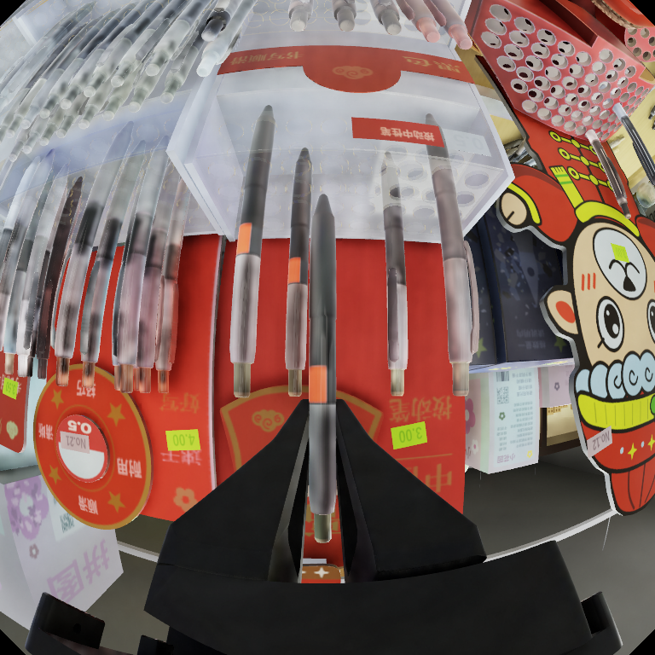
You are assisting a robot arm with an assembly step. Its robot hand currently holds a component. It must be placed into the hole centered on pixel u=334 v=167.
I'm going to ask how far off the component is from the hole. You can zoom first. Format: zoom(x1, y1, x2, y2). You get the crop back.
zoom(260, 130, 410, 280)
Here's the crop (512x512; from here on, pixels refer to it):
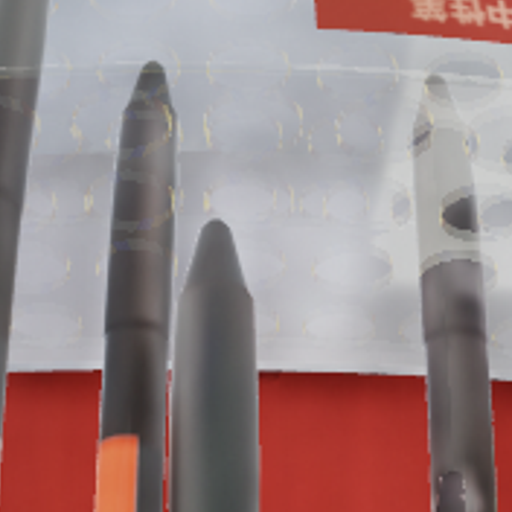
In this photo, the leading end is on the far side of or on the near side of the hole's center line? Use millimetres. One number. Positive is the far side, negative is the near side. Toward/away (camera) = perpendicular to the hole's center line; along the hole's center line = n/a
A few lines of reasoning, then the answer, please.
Leading end at (215, 224), hole at (253, 129)
Gap along the axis ≈ 9.3 mm
Pushed straight in, it lands at (216, 171)
Its miss has a component of 42.9 px to the far side
Scale that way ≈ 4.71 px/mm
Offset = 42.9 / 4.71 = 9.1 mm
Final answer: 9.1
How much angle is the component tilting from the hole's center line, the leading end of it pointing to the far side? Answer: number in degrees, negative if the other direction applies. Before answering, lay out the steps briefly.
Leading end at (215, 224)
30 mm back along its center line: (214, 419)
If it were straight, that would be at (213, 422)
The difference has a component of 2.6 px to the near side
At about 3.63 px/mm, that's 2.6 / 3.63 = 0.7 mm
Its tail end leans asin(0.7 / 30) = 1° that way, so its leading end points to the far side
Final answer: 1
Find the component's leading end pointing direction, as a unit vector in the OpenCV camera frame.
[0.00, -0.97, 0.24]
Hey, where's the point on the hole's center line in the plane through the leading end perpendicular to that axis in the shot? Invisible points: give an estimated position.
(254, 182)
